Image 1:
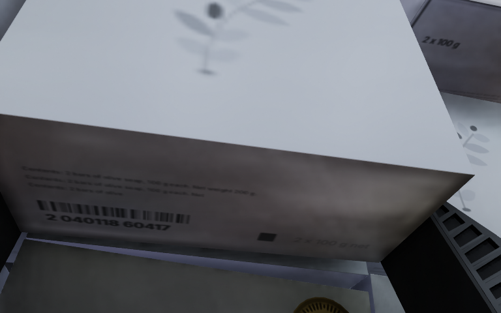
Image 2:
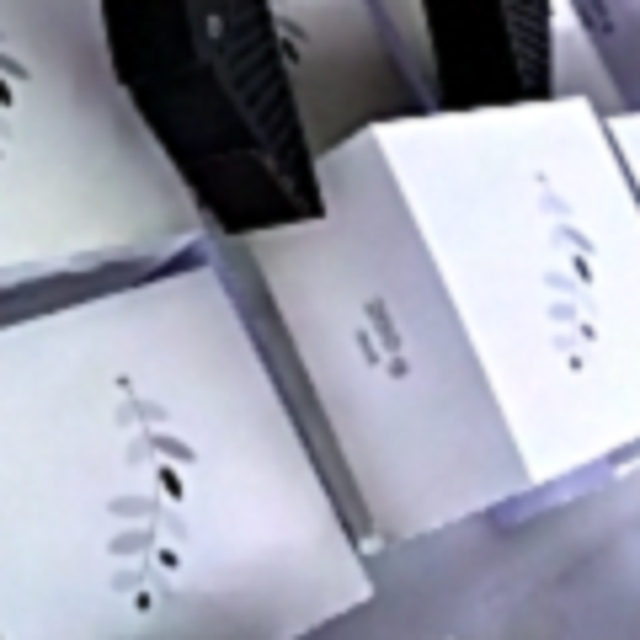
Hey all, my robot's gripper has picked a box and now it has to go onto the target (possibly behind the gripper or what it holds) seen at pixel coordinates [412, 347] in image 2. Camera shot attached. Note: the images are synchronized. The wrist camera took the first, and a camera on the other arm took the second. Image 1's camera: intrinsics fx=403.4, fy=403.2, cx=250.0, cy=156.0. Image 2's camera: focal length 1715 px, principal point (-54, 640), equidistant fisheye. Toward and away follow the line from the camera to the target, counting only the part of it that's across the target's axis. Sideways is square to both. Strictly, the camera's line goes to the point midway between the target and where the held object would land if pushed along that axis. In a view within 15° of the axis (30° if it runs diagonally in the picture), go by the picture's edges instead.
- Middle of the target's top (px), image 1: (219, 142)
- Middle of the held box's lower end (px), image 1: (219, 133)
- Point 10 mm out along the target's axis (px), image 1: (225, 125)
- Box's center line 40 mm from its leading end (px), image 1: (240, 38)
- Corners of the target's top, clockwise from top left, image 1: (99, 35), (336, 85), (369, 276), (23, 238)
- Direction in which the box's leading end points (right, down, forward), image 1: [-0.20, 0.61, 0.77]
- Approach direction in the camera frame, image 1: [-0.26, 0.58, 0.77]
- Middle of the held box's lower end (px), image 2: (428, 340)
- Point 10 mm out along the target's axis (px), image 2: (439, 332)
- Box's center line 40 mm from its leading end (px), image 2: (545, 280)
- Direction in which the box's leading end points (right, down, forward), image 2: [-0.53, 0.25, 0.81]
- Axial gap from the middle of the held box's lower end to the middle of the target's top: 0.0046 m
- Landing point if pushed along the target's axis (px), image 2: (415, 347)
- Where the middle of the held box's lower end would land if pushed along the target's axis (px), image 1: (216, 141)

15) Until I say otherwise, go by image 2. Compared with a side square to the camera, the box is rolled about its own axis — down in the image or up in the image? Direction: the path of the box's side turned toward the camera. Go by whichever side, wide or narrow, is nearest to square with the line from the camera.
Up

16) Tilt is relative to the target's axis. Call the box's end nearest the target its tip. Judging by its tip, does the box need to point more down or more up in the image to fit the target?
down

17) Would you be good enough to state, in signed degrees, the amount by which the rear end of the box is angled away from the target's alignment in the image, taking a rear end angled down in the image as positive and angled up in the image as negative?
+2°

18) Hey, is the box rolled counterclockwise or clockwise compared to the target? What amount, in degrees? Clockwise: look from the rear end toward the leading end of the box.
0°

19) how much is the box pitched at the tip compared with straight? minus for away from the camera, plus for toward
+3°

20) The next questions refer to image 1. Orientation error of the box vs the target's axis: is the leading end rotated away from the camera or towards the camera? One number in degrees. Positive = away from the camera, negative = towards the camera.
-1
